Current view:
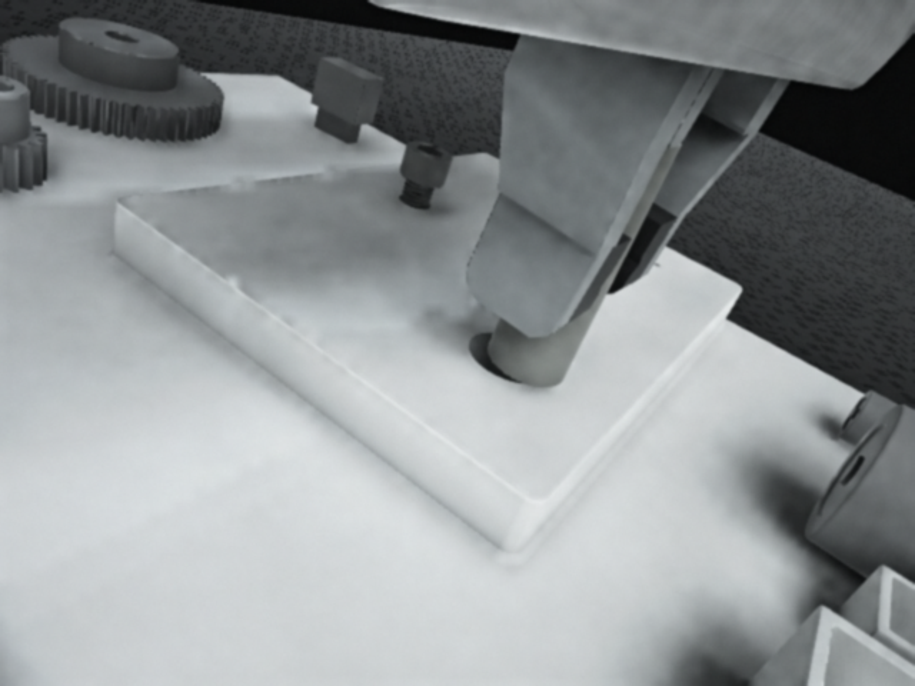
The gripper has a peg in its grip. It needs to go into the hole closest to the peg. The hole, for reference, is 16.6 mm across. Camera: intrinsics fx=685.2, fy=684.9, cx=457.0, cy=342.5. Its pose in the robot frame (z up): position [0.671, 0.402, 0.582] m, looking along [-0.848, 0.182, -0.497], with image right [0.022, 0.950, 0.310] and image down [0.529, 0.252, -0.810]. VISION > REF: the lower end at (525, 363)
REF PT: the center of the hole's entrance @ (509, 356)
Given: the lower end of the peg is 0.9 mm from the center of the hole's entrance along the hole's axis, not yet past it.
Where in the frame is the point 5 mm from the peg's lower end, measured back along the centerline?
(534, 342)
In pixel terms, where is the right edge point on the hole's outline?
(548, 374)
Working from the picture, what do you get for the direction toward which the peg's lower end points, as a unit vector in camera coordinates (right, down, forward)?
[-0.32, 0.81, 0.50]
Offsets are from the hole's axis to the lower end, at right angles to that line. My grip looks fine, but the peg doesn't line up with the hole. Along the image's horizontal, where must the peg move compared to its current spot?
To the left of it.
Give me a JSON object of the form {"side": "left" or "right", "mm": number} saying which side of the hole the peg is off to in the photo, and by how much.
{"side": "right", "mm": 3.4}
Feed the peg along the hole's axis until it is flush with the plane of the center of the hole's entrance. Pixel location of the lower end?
(523, 366)
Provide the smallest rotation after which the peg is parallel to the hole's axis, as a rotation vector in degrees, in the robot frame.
[0, 0, 0]
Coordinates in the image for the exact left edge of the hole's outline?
(470, 339)
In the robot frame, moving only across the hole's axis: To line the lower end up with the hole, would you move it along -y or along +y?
-y
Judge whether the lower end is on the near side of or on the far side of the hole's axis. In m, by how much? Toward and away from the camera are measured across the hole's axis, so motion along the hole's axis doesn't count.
0.0012 m to the near side
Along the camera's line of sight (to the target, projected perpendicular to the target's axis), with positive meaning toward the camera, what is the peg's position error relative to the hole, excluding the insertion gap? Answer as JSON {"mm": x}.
{"mm": 1.2}
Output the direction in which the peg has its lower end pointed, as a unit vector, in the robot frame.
[0.00, -0.01, -1.00]
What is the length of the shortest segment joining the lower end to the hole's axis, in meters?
0.0036
